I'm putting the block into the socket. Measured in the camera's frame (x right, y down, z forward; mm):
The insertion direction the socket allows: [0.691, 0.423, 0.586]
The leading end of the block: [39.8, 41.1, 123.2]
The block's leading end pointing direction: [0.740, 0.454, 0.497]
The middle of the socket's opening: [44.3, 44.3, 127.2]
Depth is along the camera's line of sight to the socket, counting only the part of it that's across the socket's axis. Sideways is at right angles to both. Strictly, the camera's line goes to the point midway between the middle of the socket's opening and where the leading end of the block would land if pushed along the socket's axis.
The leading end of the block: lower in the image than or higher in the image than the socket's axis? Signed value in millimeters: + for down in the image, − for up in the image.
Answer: 0
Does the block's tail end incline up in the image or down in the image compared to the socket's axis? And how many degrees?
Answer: 1° up
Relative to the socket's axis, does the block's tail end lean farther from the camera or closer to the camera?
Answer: farther
